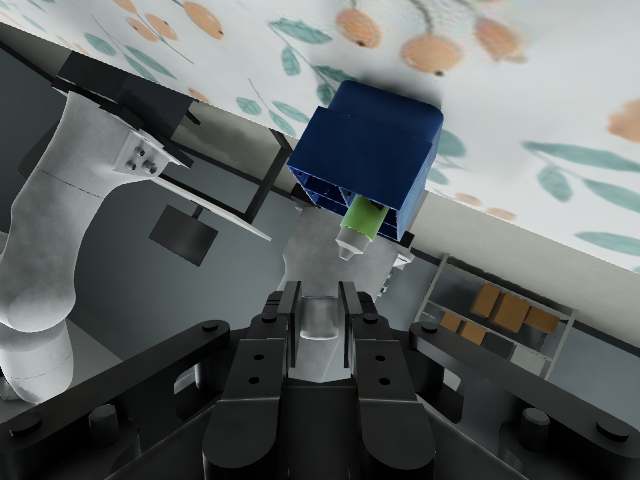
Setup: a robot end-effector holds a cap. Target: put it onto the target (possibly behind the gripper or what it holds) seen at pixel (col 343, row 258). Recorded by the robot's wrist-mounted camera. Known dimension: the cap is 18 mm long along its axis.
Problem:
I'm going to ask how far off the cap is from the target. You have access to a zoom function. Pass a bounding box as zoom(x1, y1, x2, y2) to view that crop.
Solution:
zoom(230, 230, 370, 370)
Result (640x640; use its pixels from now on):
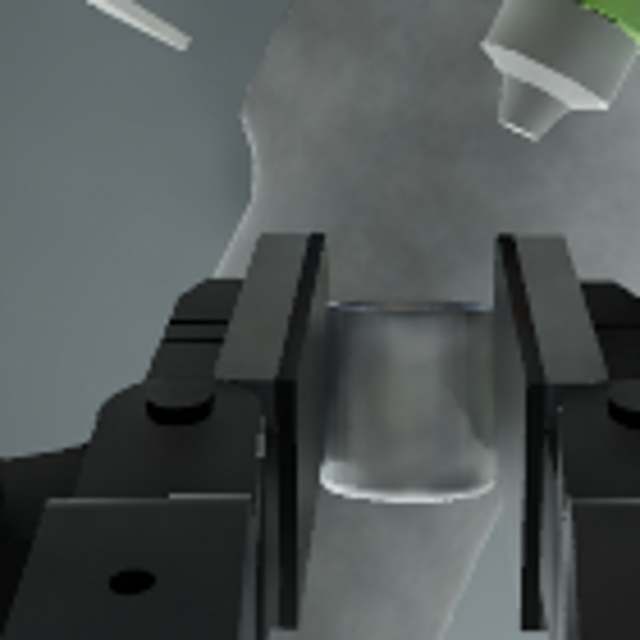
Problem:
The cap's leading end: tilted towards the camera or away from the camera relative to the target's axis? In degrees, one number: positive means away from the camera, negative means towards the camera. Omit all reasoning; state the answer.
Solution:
-1
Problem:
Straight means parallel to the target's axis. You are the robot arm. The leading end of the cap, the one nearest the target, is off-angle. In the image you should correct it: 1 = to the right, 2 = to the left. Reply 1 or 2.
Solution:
1
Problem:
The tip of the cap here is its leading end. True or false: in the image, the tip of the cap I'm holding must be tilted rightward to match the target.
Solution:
True
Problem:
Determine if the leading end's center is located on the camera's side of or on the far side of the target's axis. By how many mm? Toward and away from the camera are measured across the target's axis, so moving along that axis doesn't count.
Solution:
Can't tell exactly from this view: probably between 13.0 mm to the camera's side and 11.0 mm to the far side. I'd look again from closer, or from another side.
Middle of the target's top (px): (517, 129)
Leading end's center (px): (409, 304)
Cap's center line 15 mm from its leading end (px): (408, 453)
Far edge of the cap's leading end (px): (412, 299)
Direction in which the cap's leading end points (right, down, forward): [0.01, -0.99, 0.11]
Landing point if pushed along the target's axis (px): (504, 120)
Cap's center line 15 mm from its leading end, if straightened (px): (342, 436)
